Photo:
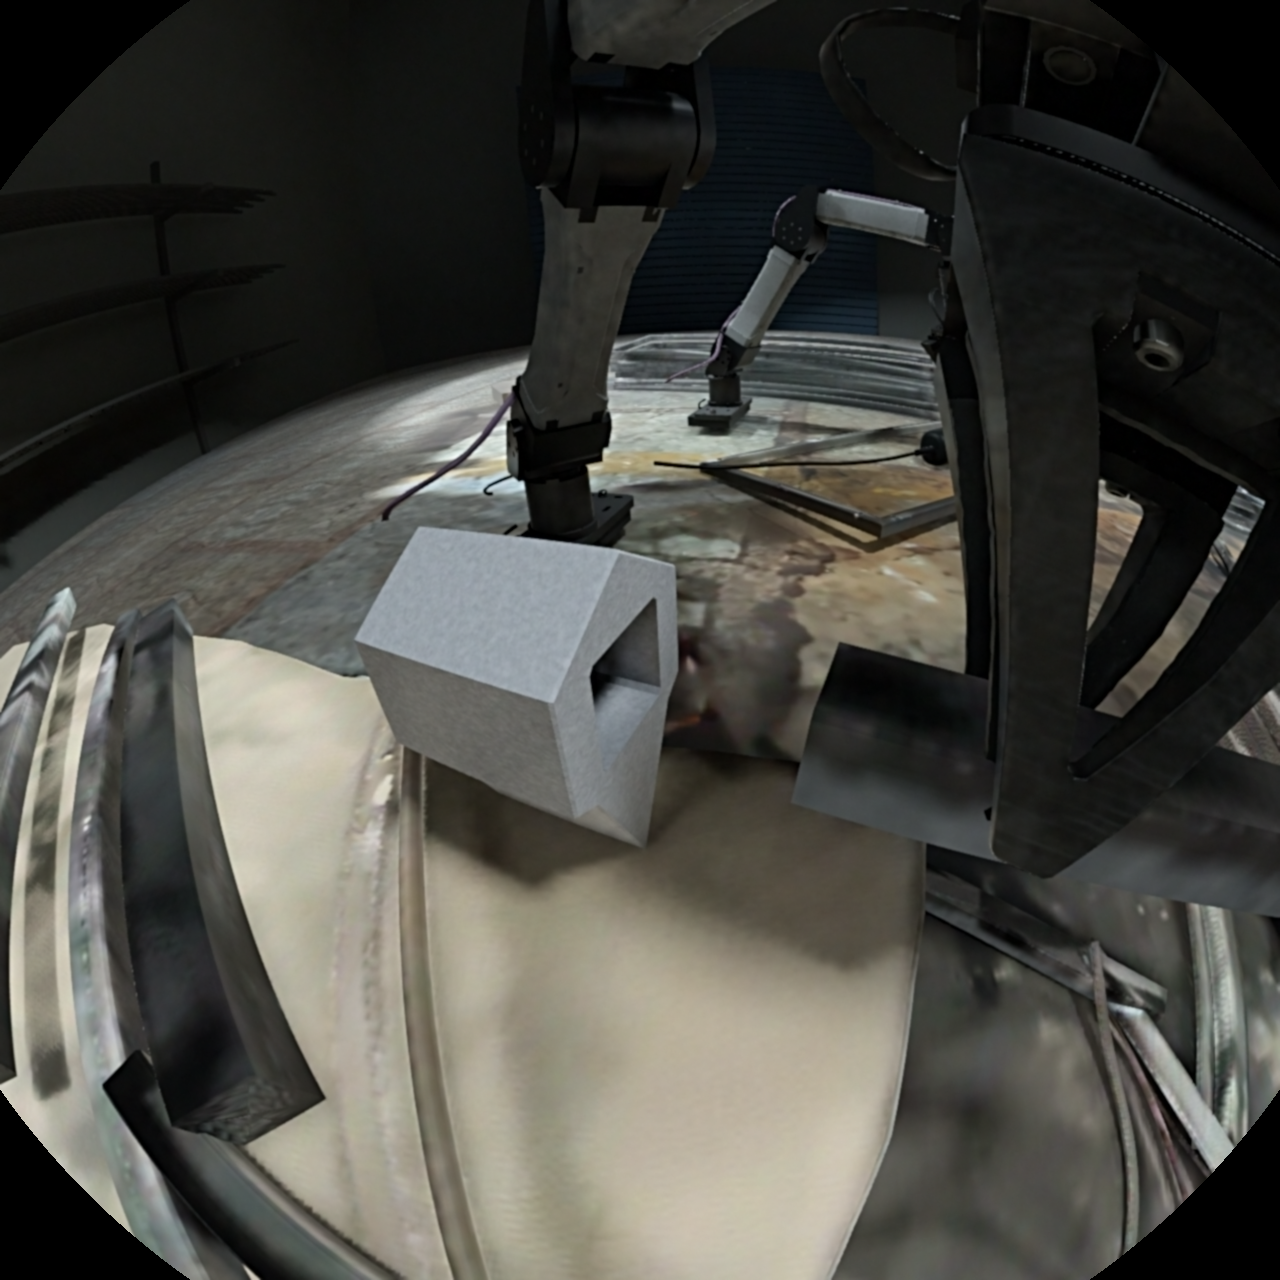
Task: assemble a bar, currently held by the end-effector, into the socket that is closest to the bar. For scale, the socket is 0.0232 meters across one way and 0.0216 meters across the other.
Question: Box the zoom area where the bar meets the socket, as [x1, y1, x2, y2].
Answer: [520, 440, 1110, 1030]
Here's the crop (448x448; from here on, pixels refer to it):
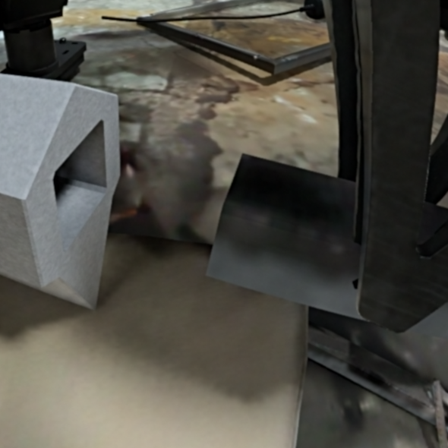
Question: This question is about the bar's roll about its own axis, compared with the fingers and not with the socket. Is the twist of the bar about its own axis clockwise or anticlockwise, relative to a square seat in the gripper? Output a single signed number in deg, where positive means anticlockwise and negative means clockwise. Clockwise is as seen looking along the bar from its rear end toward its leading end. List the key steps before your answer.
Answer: Across its leading end, its midline runs from [217, 245] to [233, 176]
Square in the fingers, that would run from [214, 253] to [236, 170]
So it's rolled about 21° anticlockwise
Answer: 21
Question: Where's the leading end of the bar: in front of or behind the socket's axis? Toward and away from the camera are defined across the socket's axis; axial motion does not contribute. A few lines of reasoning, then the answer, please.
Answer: Leading end at [225, 213], socket at [83, 184]
Gap along the axis ≈ 30.5 mm
Pushed straight in, it lands at [96, 183]
Its miss has a component of 11.4 px away from the viewer
Scale that way ≈ 1.65 px/mm
Offset = 11.4 / 1.65 = 6.9 mm
Answer: Behind
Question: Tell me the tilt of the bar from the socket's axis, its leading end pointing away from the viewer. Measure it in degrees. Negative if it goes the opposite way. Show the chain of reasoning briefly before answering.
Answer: If it were straight, the bar would be seen about 88° from end-on
It's seen about 86° from end-on
Its rear end leans 88 - 86 = 2° toward the viewer, so its leading end points away from the viewer
Answer: 2
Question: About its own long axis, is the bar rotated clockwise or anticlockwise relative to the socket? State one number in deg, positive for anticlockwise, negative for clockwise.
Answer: -1
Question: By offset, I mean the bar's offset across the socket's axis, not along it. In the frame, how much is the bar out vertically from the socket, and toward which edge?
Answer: 0.9 mm, toward the top edge
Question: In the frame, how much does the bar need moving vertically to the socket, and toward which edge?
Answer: 0.9 mm, toward the bottom edge
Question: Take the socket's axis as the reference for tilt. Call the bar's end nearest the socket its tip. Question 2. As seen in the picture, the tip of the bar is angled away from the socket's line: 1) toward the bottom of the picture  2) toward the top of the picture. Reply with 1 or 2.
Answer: 2
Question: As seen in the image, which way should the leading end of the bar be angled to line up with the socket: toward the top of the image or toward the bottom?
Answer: bottom
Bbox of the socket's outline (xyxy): [51, 116, 107, 254]
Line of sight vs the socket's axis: 67°
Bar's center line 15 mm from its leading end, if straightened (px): [292, 228]
